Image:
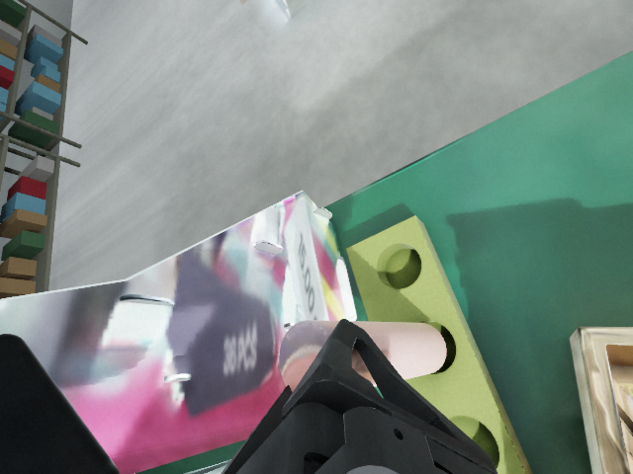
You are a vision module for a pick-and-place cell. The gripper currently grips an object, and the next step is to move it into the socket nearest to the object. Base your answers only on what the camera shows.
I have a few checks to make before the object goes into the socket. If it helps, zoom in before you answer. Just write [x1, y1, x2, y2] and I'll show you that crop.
[310, 260, 490, 440]
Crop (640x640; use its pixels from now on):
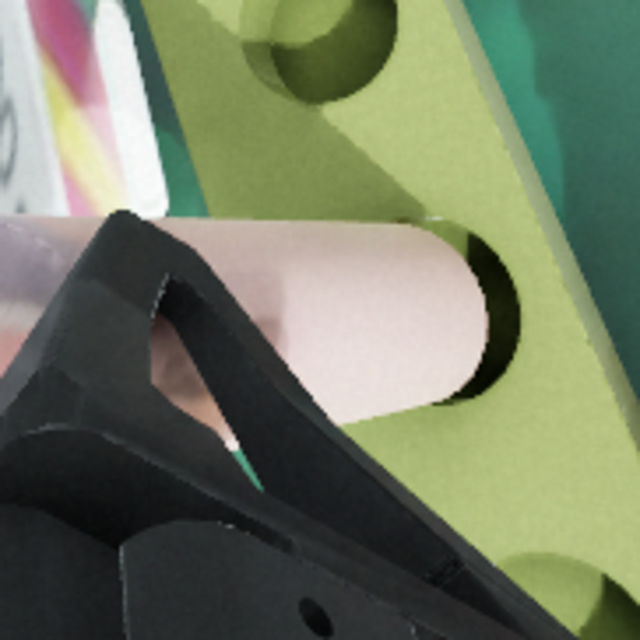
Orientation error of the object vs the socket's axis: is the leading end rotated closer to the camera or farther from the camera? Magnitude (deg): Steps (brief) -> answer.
If it were straight, the object would be seen about 16° from end-on
It's seen about 24° from end-on
Its rear end leans 24 - 16 = 8° farther from the camera, so its leading end points closer to the camera
=> 8 degrees closer
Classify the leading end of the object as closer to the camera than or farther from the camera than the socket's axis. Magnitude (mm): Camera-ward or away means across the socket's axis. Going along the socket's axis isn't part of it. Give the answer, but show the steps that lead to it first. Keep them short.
Leading end at x=402, y=312, socket at x=424, y=308
Gap along the axis ≈ 5.3 mm
Pushed straight in, it lands at x=409, y=311
Its miss has a component of 15.4 px farther from the camera
Scale that way ≈ 4.8 px/mm
Offset = 15.4 / 4.8 = 3.2 mm
=> 3.2 mm farther
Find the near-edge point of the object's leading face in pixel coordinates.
x=488, y=307
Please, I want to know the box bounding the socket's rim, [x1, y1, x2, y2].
[335, 216, 521, 405]
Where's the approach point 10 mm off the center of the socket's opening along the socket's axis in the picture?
x=411, y=309
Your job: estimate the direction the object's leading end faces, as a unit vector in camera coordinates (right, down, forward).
[0.65, 0.19, 0.74]
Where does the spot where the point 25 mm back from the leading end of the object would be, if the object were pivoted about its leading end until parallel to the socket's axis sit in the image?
x=365, y=314
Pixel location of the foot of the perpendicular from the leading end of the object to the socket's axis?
x=418, y=309
